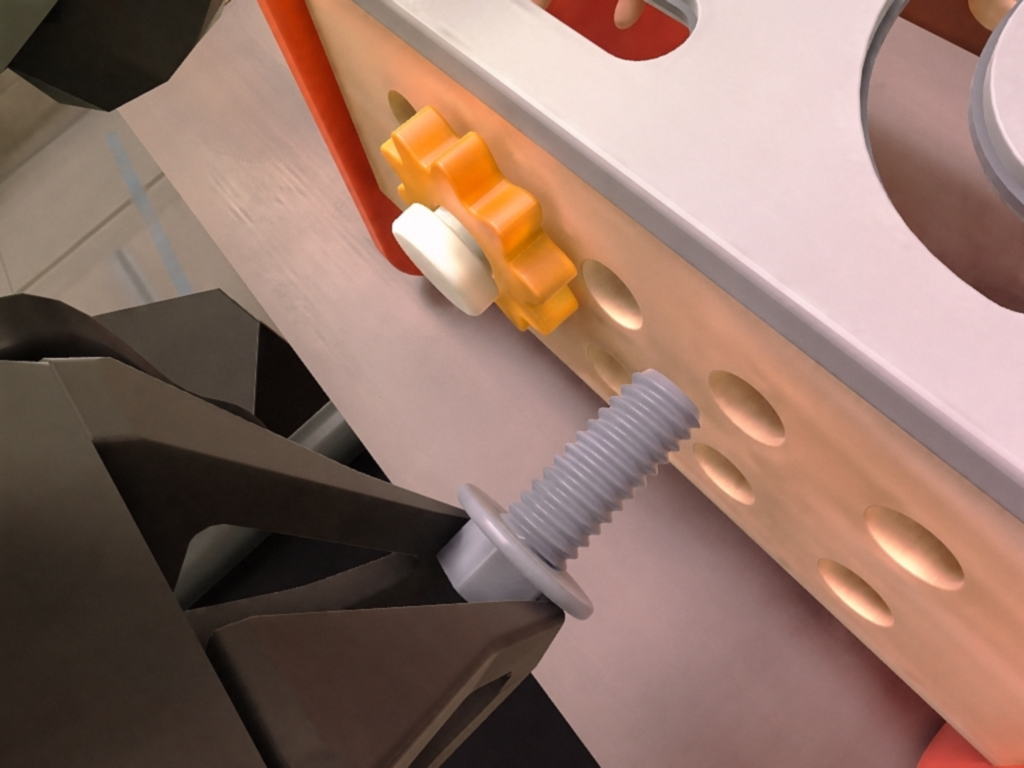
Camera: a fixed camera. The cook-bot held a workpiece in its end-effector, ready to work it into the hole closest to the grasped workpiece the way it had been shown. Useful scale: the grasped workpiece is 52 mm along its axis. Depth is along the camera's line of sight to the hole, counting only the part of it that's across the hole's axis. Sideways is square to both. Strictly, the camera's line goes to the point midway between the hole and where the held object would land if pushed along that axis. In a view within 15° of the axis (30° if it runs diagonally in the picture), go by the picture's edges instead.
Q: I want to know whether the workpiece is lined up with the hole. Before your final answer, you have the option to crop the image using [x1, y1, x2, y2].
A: [300, 110, 840, 650]
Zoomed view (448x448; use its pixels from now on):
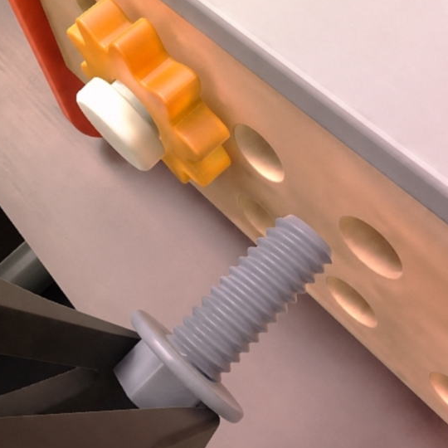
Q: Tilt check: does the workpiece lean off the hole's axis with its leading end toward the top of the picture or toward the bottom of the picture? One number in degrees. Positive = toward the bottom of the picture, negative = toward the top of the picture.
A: -5
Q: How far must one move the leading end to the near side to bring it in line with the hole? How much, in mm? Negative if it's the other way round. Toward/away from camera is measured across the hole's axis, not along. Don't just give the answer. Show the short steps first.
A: Leading end at (312, 235), hole at (369, 247)
Gap along the axis ≈ 6.9 mm
Pushed straight in, it lands at (333, 216)
Its miss has a component of 4.4 px to the far side
Scale that way ≈ 1.86 px/mm
Offset = 4.4 / 1.86 = 2.4 mm
So: +2.4
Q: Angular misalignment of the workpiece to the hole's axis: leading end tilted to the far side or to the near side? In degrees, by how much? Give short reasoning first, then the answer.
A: If it were straight, the workpiece would be seen about 69° from end-on
It's seen about 80° from end-on
Its tail end leans 80 - 69 = 11° to the far side, so its leading end points to the near side
So: Near side, 11°
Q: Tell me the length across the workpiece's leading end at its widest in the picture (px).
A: 65 px
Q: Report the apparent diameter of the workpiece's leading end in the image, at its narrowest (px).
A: 12 px
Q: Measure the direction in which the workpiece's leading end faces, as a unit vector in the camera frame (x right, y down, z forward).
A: [0.70, -0.72, 0.04]
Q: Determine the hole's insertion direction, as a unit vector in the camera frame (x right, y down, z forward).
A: [0.76, -0.62, 0.21]
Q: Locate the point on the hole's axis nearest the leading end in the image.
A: (347, 267)
